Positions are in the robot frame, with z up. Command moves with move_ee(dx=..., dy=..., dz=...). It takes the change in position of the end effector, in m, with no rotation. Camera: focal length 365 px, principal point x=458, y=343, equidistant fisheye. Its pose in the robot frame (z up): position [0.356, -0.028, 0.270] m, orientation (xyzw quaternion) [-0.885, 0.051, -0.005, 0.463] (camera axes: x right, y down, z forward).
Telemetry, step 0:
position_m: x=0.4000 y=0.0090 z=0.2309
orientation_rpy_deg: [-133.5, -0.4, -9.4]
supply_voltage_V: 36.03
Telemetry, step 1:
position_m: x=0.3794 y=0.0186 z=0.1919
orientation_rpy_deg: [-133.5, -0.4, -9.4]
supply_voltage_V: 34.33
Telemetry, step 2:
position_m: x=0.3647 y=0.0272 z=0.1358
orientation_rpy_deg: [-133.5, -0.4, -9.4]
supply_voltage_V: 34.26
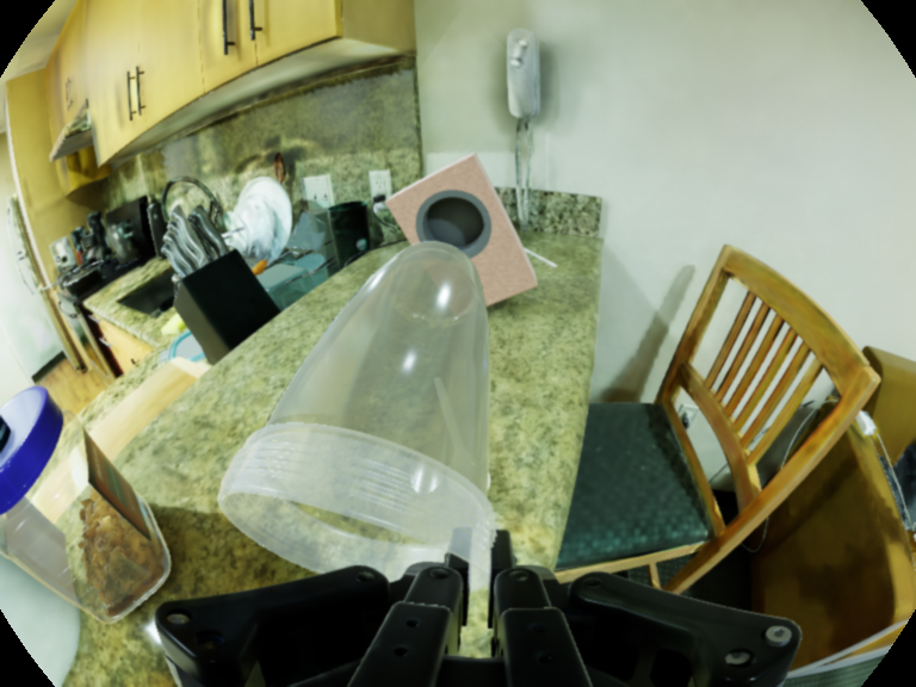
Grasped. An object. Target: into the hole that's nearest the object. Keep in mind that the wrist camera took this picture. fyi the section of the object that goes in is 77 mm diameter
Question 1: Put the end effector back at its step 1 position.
move_ee(dx=0.0147, dy=-0.0086, dz=0.0561)
